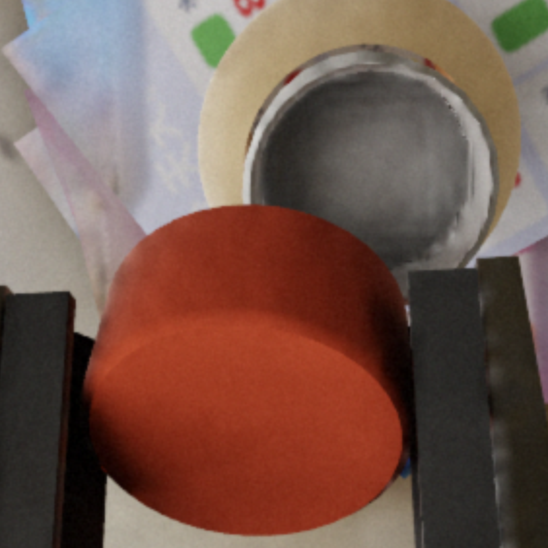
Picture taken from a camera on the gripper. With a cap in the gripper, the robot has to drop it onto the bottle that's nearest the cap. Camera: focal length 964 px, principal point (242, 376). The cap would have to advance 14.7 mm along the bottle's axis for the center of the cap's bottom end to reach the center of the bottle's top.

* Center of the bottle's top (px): (369, 189)
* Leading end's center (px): (255, 330)
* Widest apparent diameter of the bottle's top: 263 px
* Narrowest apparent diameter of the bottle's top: 251 px
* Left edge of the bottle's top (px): (241, 188)
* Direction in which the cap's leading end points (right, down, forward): [0.08, -0.70, 0.71]
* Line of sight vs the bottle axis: 10°
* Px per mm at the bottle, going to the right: 7.2
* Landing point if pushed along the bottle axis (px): (261, 299)
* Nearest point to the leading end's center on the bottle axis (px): (376, 209)
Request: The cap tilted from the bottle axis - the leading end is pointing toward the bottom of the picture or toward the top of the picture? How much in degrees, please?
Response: Up, 24°
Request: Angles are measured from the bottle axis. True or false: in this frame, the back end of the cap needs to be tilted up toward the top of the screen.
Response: True
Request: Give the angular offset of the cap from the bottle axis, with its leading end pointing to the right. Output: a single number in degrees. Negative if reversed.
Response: 1
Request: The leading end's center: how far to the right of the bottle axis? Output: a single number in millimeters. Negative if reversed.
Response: -15.2
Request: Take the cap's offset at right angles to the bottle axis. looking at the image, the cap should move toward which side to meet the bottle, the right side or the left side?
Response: the right side
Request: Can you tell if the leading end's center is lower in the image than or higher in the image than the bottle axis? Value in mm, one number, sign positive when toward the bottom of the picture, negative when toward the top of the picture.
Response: 16.3
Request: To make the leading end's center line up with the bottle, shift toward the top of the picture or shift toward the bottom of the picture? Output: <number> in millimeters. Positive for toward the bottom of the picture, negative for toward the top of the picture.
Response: -16.3
